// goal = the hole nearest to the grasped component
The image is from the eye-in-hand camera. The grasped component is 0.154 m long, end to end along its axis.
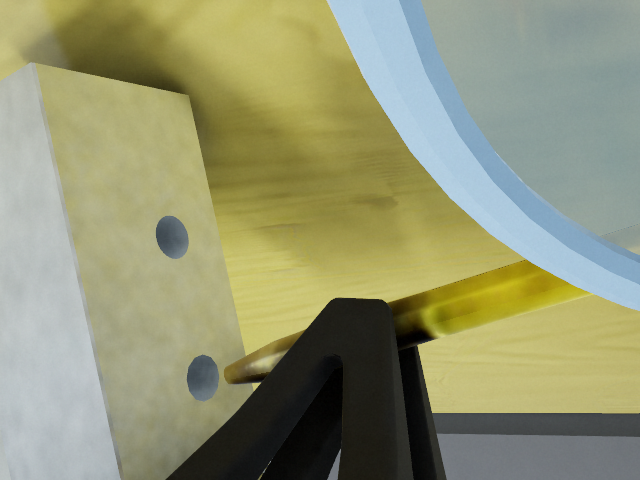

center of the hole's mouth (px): (203,377)
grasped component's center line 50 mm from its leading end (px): (410,320)
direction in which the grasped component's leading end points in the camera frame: [-0.86, 0.34, 0.38]
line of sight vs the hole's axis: 47°
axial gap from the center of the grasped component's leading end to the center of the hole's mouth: 12.7 mm
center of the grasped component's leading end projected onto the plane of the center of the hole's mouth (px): (193,378)

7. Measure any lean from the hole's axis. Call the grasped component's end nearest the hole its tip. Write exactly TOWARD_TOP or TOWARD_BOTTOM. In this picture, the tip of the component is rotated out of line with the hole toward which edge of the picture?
TOWARD_BOTTOM

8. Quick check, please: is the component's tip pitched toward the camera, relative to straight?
Yes

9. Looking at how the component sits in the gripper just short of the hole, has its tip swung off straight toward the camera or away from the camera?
Its tip has swung 4° toward the camera.

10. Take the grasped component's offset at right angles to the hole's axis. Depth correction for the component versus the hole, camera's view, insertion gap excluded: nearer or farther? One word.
farther

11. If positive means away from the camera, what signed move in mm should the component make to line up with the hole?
+3.9 mm
